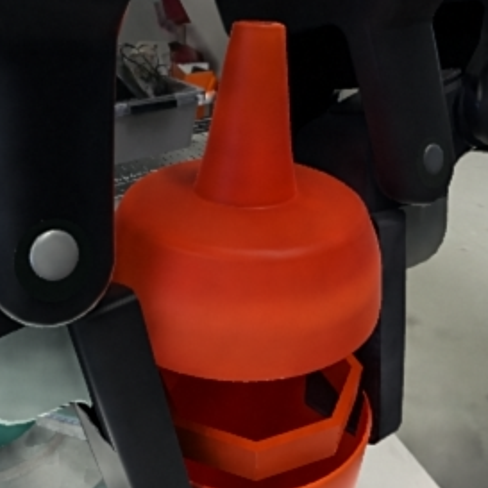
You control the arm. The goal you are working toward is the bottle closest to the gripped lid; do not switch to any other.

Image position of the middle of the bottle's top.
[255, 365]

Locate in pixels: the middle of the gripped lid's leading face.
[239, 287]

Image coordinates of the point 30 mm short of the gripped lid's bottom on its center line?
[252, 45]

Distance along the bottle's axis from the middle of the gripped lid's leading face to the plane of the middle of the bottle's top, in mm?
10.8 mm

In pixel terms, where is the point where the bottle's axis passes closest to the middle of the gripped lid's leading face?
[256, 300]

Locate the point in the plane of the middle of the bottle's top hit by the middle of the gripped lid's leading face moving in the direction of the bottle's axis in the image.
[239, 351]

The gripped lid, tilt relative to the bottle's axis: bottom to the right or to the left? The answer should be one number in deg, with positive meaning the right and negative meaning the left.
-2

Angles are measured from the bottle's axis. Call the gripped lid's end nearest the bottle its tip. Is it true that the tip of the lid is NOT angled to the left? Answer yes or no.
no

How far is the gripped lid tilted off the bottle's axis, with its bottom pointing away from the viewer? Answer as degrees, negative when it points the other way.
0

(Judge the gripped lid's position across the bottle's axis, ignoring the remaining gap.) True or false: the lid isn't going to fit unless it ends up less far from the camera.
True

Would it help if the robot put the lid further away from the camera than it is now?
No
